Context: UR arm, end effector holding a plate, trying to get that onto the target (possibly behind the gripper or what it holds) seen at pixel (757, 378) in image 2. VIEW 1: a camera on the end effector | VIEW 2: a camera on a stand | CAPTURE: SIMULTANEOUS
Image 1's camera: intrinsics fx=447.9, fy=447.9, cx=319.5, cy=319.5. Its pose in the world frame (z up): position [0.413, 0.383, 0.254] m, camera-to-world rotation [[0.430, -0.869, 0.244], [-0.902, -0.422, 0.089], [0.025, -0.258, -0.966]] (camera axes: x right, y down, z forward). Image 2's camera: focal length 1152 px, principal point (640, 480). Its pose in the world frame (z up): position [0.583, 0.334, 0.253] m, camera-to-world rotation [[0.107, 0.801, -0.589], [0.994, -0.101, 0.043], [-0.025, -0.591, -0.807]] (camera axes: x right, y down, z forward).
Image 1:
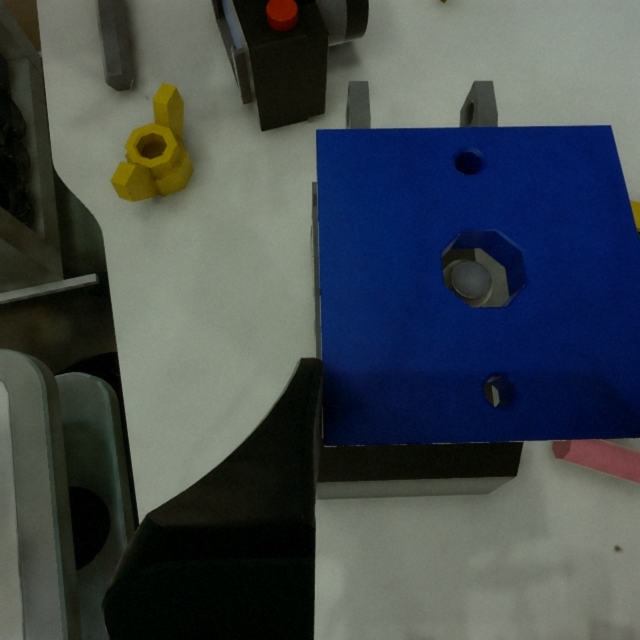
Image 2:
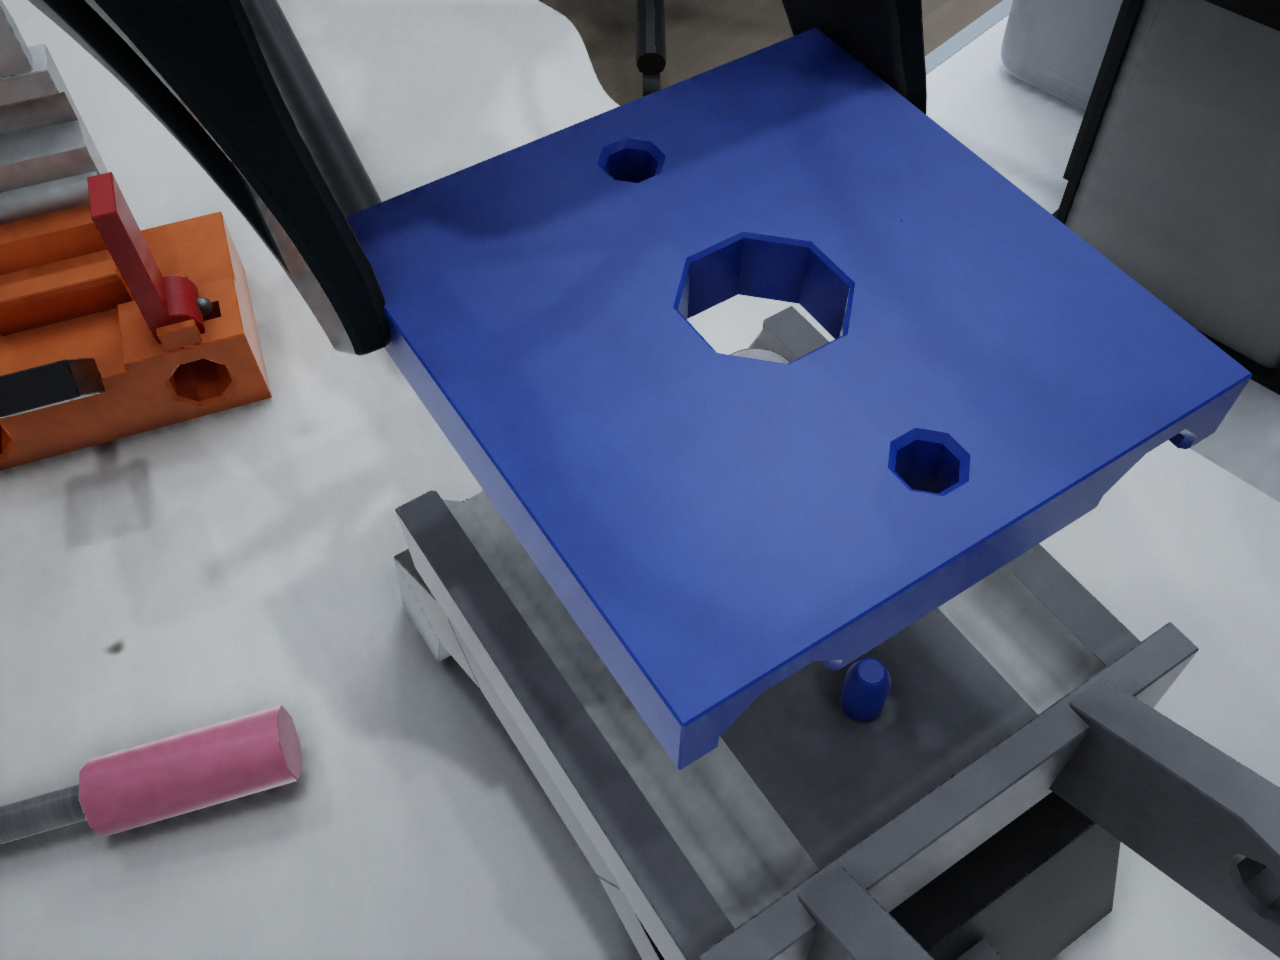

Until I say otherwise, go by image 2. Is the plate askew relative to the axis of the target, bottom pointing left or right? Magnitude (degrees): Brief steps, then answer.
Bottom at (757, 356)
10 mm back along its center line: (763, 307)
If it were straight, that would be at (761, 306)
The difference has a component of 2.0 px right
At about 7.4 px/mm, that's 2.0 / 7.4 = 0.3 mm
Its top leans asin(0.3 / 10) = 2° that way, so its bottom points left
Final answer: left, 2°

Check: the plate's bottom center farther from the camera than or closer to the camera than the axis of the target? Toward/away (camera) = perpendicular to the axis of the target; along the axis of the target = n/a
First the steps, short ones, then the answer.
Image 2: bottom at (757, 356), target at (757, 378)
Image 1: bottom at (469, 283), target at (471, 278)
Let g be the gap along the axis, d the offset away from image 2's camera, and s the offset to the right in image 2
s ≈ -0.3 mm
In image 2 it looks 3.2 mm out along the axis: 0.66 g + 0.75 d = 3.2
In image 1 it looks -1.5 mm out along the axis: 0.47 g - 0.87 d - 0.11 s = -1.5
Solving: g = 1.8 mm, d = 2.7 mm
Final answer: farther

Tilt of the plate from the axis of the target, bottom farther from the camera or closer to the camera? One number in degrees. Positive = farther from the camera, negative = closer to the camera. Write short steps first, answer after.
If it were straight, the plate would be seen about 42° from end-on
It's seen about 42° from end-on
Its top leans 42 - 42 = 0°
Final answer: 0
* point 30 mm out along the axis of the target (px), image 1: (516, 234)
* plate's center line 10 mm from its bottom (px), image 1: (481, 270)
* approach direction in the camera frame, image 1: [-0.03, 0.26, 0.97]
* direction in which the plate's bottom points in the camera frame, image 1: [-0.01, 0.28, 0.96]
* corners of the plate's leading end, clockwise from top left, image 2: (341, 286), (807, 89), (1215, 432), (679, 772)
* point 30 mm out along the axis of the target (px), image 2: (771, 215)
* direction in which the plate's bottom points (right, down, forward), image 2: [0.00, 0.58, 0.81]
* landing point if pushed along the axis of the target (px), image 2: (756, 364)
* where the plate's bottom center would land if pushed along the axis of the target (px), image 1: (467, 285)
